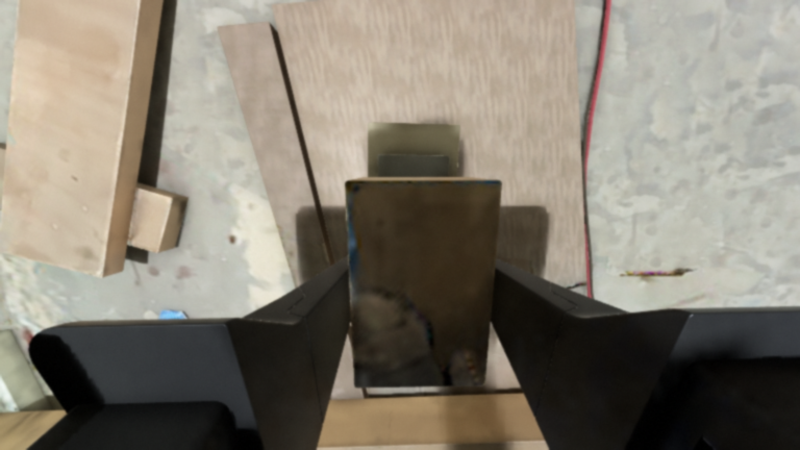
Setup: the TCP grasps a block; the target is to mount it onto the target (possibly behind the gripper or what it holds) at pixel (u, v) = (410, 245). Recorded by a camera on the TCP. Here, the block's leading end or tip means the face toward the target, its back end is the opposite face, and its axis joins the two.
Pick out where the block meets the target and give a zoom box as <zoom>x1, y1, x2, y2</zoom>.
<zoom>280, 30, 590, 340</zoom>
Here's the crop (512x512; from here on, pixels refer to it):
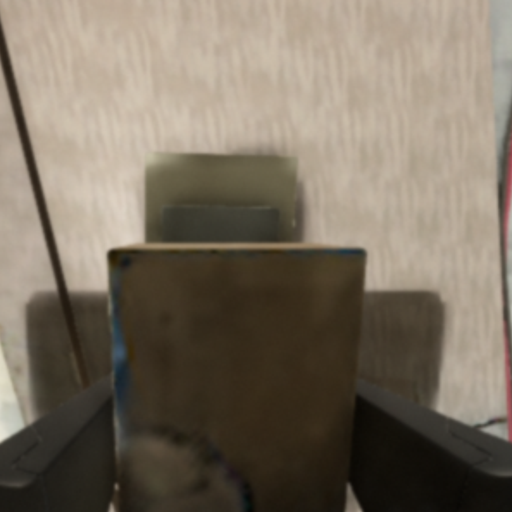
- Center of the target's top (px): (216, 357)
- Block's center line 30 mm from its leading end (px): (231, 420)
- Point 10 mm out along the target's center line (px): (217, 364)
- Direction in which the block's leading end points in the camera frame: [-0.02, -0.21, 0.98]
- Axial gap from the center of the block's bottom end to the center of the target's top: 3.17 cm

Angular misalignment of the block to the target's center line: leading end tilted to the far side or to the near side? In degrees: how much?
Near side, 1 degree

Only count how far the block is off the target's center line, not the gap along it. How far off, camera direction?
3.0 mm too close to the camera.

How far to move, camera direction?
3.0 mm away from the camera.

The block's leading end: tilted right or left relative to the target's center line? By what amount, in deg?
0 degrees

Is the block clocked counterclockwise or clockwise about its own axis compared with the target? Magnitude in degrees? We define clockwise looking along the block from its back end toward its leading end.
Counterclockwise, 1 degree
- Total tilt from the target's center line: 1 degree
